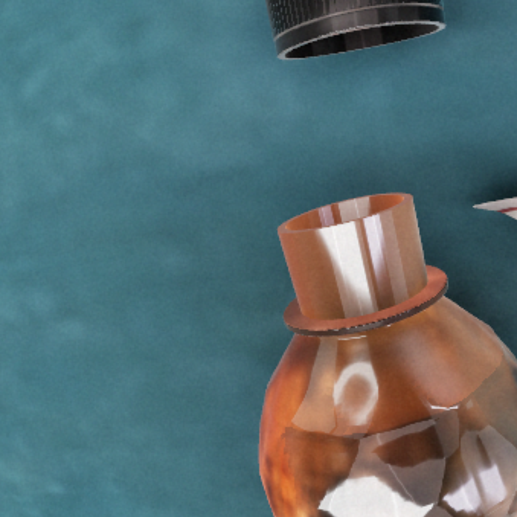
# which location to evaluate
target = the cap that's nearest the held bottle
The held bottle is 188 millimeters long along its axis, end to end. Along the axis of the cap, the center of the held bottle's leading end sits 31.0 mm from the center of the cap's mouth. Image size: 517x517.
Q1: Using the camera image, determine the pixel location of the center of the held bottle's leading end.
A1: [344, 210]
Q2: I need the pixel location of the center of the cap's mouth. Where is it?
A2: [361, 40]
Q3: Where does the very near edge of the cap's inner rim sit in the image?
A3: [363, 28]
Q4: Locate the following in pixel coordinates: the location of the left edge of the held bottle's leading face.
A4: [277, 228]
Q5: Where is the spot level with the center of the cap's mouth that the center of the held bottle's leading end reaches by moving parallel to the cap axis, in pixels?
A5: [309, 47]
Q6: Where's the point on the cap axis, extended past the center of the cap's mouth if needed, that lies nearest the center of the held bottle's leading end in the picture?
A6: [391, 196]
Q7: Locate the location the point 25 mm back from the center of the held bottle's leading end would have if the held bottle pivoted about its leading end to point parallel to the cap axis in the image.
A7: [371, 331]
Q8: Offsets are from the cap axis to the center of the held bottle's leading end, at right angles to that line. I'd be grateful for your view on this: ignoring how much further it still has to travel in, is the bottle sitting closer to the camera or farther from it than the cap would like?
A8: closer
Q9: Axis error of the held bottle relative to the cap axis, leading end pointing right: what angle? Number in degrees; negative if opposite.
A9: -1
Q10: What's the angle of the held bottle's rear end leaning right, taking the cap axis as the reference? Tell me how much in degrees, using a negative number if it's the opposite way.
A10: 1
